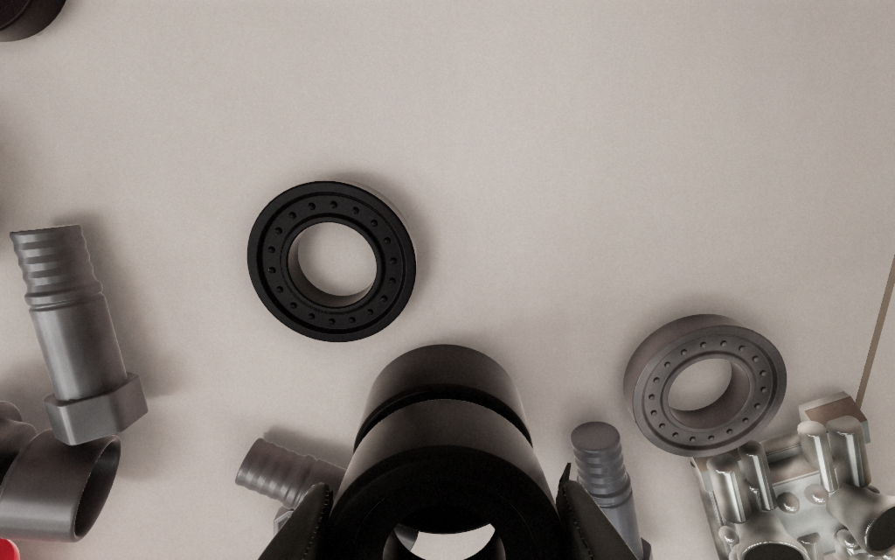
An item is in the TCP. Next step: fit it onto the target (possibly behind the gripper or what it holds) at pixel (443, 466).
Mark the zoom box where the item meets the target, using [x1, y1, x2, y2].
[340, 270, 630, 560]
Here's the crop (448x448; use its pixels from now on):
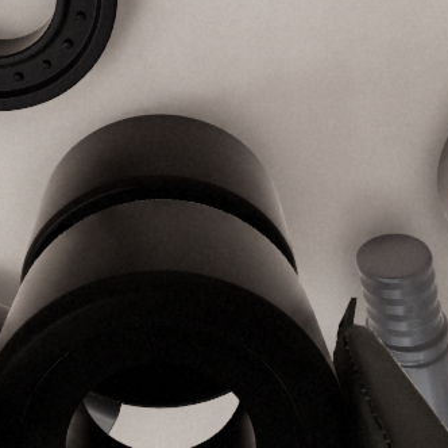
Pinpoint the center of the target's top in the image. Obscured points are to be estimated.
[160, 303]
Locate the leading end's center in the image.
[161, 341]
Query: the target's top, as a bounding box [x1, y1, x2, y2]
[19, 179, 300, 411]
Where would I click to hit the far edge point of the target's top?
[159, 412]
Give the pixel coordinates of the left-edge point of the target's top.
[18, 302]
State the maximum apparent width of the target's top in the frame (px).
281 px
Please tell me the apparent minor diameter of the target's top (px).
231 px
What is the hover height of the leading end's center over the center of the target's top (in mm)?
8.0 mm
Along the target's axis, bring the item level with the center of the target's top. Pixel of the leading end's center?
[161, 302]
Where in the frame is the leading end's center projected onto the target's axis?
[159, 341]
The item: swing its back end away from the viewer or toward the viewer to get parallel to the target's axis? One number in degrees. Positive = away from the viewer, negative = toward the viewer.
11
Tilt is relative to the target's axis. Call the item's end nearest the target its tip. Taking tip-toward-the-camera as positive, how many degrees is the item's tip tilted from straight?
-11 degrees
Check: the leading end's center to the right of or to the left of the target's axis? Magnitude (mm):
Right, 0.3 mm
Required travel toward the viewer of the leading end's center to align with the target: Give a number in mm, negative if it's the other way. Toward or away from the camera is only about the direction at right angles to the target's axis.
-0.1
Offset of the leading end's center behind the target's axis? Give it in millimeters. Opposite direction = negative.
-0.1
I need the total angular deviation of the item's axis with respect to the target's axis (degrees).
11 degrees
